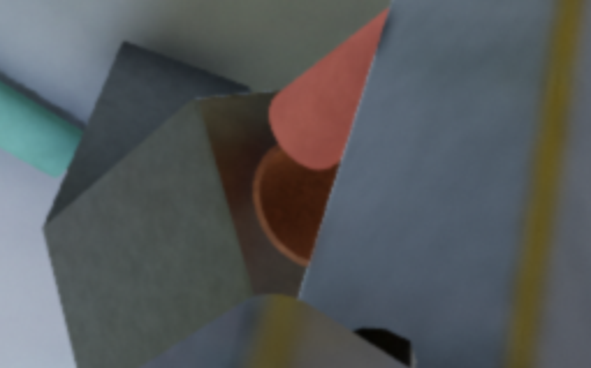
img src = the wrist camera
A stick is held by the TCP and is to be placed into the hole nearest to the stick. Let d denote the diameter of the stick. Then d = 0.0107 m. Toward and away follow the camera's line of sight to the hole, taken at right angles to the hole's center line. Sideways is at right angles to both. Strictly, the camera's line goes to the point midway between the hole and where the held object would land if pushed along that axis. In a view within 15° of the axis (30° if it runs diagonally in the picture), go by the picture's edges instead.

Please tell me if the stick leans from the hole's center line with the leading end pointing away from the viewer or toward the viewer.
Toward
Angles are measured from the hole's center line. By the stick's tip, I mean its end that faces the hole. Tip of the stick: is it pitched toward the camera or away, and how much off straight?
Toward, 13.8°
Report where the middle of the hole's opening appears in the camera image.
[315, 202]
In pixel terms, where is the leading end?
[303, 131]
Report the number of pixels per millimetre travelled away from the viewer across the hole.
6.7
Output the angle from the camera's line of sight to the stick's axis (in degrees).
52.5
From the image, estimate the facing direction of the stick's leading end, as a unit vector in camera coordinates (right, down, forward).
[-0.72, 0.54, 0.44]
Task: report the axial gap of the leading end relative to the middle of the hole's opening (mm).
5.7
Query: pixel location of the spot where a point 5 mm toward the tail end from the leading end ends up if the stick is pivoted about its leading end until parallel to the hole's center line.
[325, 115]
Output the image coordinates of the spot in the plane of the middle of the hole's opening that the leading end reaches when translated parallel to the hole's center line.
[279, 149]
